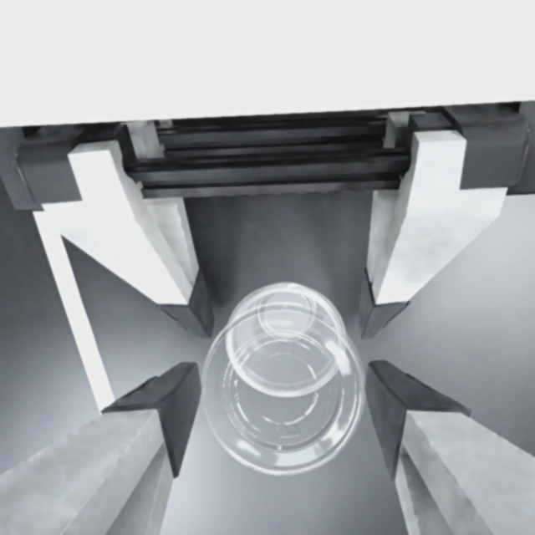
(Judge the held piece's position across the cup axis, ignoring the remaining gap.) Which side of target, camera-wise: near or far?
Near.

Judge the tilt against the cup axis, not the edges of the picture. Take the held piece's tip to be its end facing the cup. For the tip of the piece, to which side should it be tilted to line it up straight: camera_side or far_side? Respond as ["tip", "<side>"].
["tip", "camera_side"]

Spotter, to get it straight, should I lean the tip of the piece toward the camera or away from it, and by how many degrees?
Toward the camera, 21.8°
